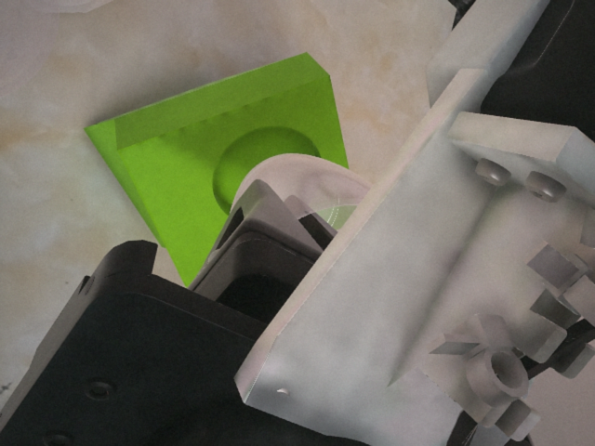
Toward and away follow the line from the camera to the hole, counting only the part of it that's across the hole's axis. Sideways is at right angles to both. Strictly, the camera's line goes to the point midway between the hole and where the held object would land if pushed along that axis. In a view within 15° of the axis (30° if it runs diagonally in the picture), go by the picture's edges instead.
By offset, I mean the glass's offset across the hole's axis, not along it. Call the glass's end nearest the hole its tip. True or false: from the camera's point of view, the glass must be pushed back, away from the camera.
True

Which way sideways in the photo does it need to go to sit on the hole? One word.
left

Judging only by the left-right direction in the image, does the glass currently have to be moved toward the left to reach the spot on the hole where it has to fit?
Yes

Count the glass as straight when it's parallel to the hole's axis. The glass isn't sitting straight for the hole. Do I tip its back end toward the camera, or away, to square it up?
Away
